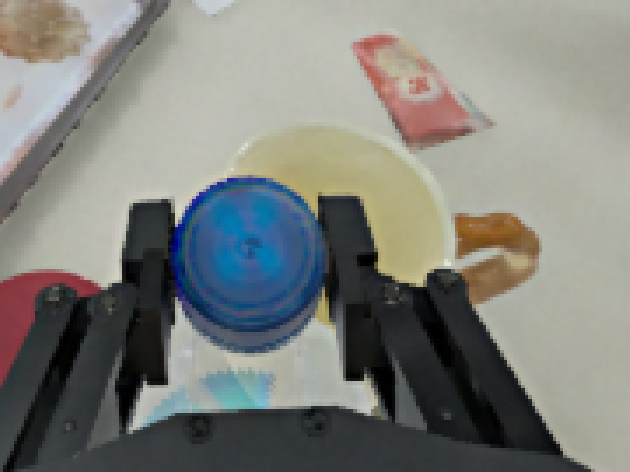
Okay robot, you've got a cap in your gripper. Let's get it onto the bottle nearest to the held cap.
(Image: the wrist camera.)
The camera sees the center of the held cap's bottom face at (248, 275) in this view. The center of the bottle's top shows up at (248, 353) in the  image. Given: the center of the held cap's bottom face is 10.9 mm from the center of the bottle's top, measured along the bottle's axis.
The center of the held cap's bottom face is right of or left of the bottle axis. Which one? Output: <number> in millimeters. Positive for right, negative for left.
-1

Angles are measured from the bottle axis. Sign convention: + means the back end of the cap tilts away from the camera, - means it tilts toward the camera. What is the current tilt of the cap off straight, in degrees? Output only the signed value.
-9

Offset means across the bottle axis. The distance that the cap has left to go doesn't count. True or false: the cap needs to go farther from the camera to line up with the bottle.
False

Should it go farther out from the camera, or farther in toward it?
Farther in toward the camera, 11 mm.
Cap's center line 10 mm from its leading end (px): (248, 258)
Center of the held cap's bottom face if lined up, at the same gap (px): (249, 330)
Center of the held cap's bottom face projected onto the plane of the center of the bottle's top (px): (247, 299)
